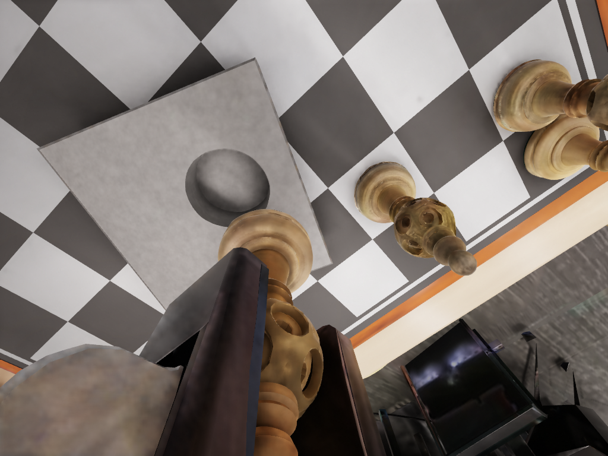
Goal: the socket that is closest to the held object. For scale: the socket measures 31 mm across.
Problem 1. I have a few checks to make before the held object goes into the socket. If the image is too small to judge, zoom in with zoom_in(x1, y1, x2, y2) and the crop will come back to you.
zoom_in(150, 70, 420, 340)
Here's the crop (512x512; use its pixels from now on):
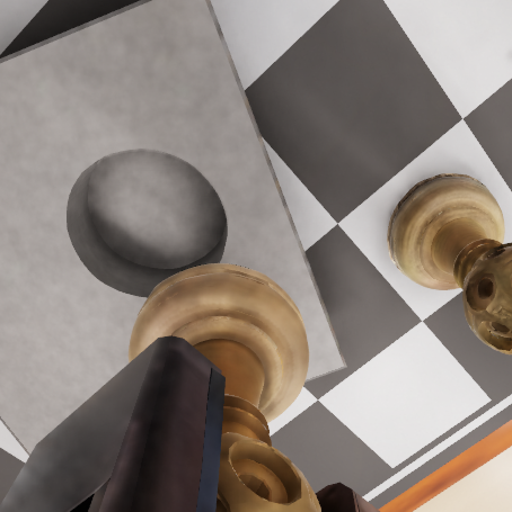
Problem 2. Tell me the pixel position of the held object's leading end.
[221, 337]
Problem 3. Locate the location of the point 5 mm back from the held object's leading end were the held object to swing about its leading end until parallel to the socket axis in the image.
[220, 352]
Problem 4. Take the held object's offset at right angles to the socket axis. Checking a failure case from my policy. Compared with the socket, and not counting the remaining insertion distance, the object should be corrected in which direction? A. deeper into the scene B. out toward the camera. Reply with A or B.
B
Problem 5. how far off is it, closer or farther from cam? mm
farther, 7.6 mm
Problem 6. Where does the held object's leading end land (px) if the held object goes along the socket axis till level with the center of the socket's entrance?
[224, 281]
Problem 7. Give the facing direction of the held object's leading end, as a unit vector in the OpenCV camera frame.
[-0.09, -0.41, 0.91]
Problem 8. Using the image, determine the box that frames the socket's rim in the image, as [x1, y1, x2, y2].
[66, 149, 227, 298]
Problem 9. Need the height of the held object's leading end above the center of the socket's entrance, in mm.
24.0
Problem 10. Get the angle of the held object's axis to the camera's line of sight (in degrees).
28
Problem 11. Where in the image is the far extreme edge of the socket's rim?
[135, 297]
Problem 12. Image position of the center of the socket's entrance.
[148, 227]
